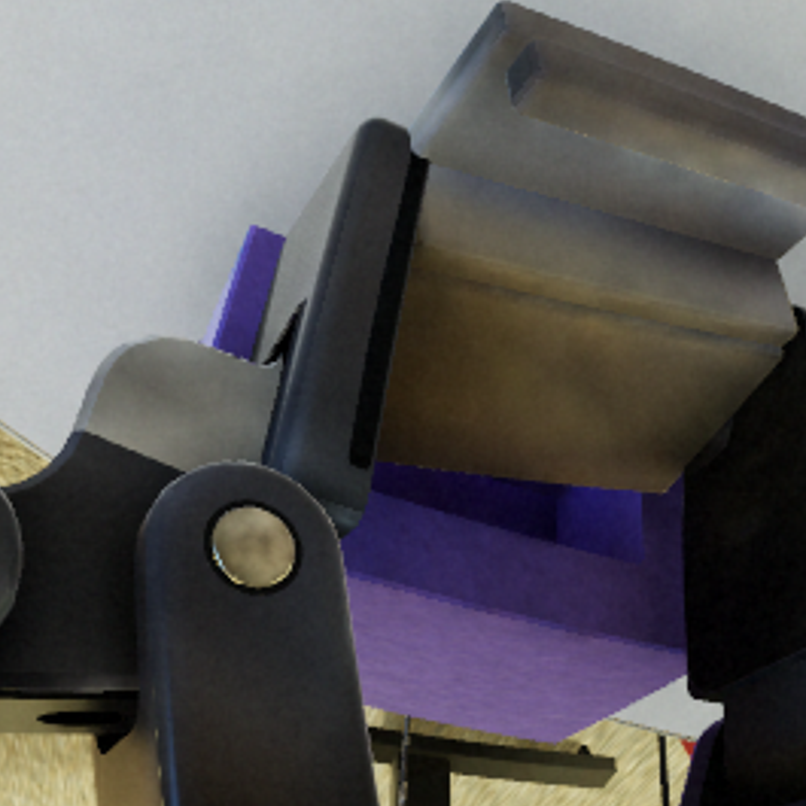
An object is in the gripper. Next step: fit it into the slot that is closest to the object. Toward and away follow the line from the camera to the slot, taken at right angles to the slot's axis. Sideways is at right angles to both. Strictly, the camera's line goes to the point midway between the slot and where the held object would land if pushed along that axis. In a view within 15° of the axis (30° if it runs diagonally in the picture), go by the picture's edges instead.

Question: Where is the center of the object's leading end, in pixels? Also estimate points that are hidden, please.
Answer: (489, 398)

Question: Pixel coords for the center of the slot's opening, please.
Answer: (475, 441)

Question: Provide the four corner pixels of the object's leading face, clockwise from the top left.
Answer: (300, 283), (632, 351), (662, 497), (301, 454)

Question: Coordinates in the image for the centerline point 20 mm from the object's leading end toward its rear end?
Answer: (591, 303)

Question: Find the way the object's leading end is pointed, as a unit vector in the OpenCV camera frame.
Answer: [-0.51, 0.59, 0.63]

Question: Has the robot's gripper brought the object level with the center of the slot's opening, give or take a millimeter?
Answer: no

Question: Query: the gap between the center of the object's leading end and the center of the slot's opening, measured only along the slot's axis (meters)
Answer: 0.007

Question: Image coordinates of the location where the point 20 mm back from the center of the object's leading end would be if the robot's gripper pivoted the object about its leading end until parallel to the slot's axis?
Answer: (580, 288)

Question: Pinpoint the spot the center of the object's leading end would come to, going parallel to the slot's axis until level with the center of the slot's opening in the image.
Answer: (463, 428)

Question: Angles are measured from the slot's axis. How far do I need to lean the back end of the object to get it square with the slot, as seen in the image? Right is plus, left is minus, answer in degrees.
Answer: -5°

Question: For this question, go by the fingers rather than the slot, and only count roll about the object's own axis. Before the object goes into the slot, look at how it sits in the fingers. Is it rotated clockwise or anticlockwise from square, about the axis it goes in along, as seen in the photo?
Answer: It's rotated anticlockwise from square.

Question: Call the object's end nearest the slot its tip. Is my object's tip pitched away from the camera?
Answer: Yes.

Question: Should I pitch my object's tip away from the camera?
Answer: No.

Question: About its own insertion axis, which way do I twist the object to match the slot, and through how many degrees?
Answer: Clockwise, through 12 degrees.

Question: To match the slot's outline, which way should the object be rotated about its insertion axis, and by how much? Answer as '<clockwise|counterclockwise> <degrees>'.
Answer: clockwise 12
